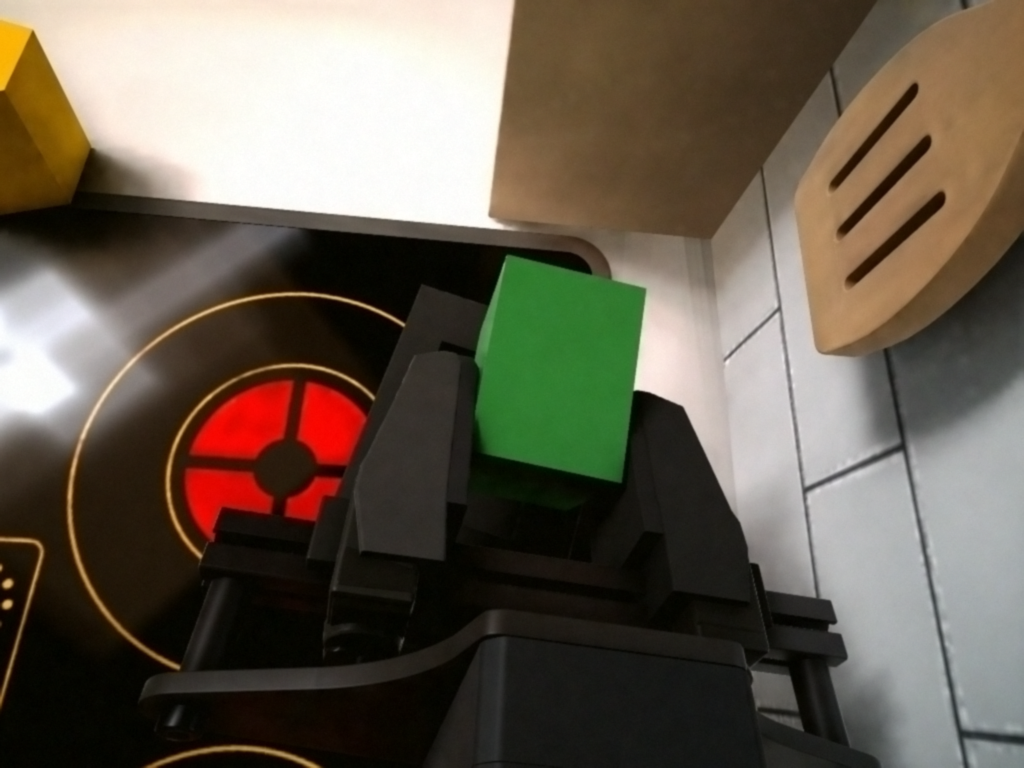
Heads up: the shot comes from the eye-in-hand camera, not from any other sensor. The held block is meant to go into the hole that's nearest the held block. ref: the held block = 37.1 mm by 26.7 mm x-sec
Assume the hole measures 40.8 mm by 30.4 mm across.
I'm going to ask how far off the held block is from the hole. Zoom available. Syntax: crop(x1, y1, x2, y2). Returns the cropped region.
crop(320, 240, 730, 650)
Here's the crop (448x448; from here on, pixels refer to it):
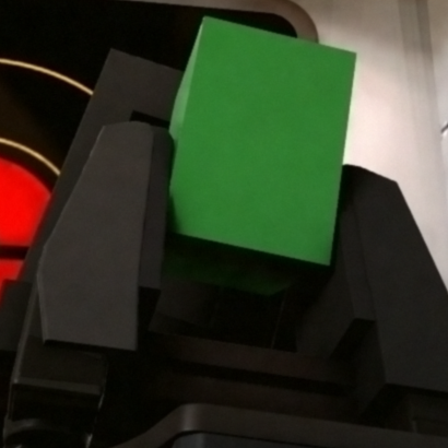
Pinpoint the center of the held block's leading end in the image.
(221, 195)
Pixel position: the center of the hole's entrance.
(170, 214)
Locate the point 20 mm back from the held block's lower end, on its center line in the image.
(240, 168)
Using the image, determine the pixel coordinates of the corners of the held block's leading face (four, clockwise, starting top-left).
(175, 99), (295, 127), (269, 296), (139, 269)
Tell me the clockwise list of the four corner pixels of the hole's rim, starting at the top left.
(133, 109), (263, 152), (212, 329), (67, 282)
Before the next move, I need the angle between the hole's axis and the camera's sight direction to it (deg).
19
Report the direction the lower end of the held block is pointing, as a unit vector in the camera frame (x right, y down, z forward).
[-0.17, 0.29, 0.94]
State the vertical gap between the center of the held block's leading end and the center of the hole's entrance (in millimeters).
5.1
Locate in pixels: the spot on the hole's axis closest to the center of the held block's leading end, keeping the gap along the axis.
(172, 206)
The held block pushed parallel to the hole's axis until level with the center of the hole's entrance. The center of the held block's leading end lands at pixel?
(217, 203)
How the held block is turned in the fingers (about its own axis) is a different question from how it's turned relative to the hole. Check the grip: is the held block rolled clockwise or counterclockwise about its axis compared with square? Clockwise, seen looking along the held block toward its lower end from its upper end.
clockwise
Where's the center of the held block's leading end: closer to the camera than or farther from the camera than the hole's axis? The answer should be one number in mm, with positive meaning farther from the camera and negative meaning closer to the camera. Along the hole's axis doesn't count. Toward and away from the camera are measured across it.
+5.7
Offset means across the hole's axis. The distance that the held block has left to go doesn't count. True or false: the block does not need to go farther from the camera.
True
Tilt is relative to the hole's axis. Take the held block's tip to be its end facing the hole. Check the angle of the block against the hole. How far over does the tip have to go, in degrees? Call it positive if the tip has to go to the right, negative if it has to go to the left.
+4°
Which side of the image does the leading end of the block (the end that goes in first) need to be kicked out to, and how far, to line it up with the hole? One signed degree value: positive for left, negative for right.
-4°
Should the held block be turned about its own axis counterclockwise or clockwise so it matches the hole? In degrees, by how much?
7° clockwise
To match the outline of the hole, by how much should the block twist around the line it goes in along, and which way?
Clockwise, 7°.
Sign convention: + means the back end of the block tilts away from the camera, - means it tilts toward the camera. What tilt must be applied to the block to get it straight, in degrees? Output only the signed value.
+4
